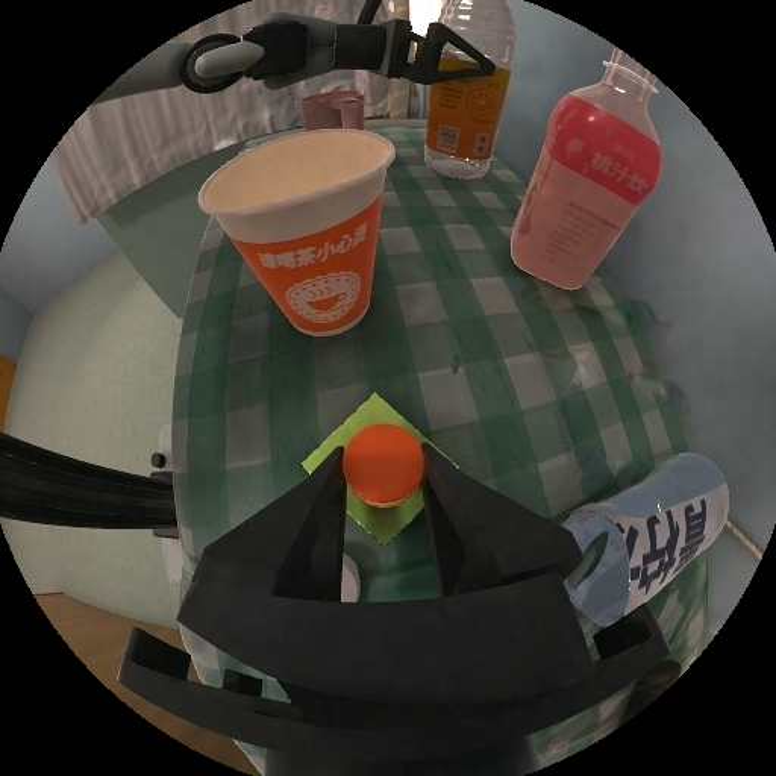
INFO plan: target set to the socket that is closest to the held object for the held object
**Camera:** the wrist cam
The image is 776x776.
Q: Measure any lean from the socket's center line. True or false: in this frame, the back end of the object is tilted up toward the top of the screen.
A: True
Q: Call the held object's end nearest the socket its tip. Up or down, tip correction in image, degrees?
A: Up 6°
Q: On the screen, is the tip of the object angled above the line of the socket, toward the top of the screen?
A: No
